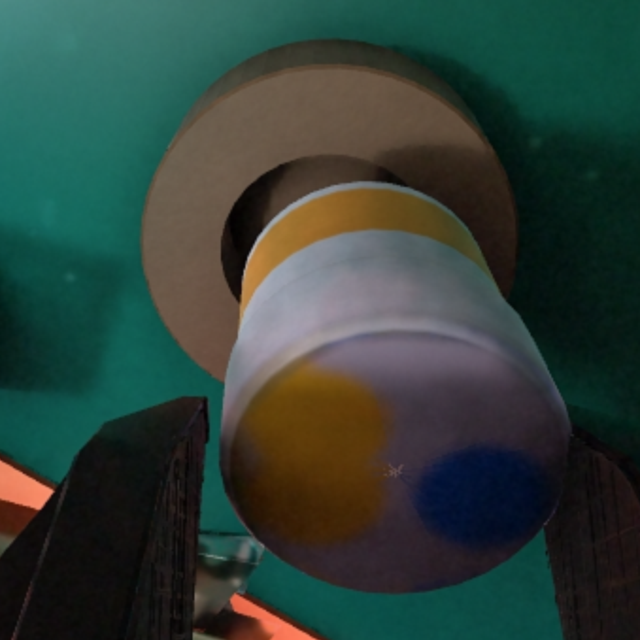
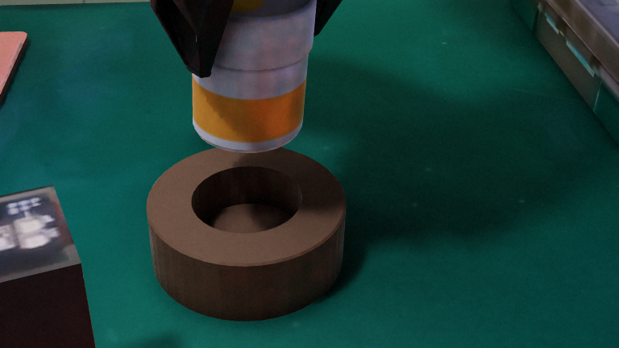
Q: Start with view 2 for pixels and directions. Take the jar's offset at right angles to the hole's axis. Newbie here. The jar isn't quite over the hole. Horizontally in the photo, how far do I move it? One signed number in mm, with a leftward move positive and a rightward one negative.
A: +0.7 mm

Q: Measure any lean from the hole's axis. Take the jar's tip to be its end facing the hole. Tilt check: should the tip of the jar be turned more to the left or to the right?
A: right

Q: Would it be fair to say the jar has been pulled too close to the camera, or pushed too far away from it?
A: pushed

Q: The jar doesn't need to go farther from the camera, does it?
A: No, it doesn't.
